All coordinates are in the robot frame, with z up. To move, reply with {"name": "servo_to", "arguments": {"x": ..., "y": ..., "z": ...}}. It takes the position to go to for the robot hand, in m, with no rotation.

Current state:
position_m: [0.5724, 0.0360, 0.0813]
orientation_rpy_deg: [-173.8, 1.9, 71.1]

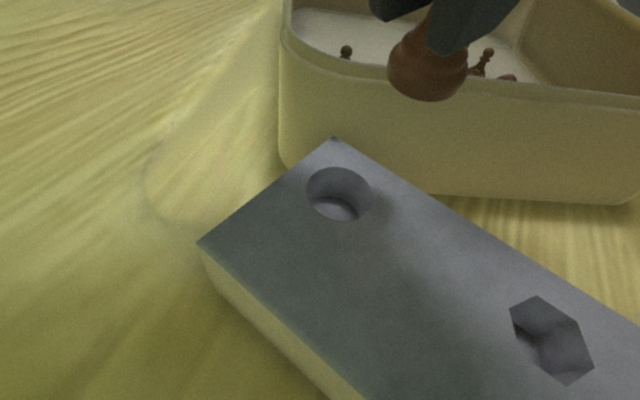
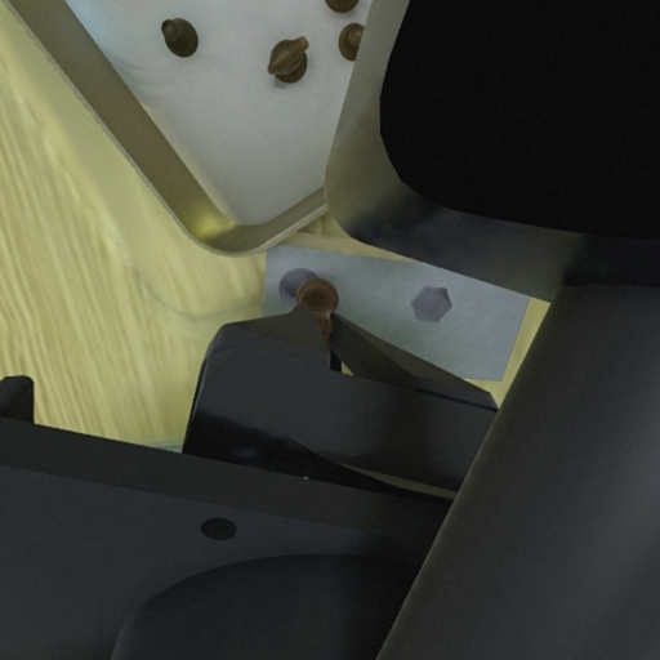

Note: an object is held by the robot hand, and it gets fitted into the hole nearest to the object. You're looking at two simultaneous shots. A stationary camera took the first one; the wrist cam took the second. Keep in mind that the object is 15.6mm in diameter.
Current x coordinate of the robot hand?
0.5724
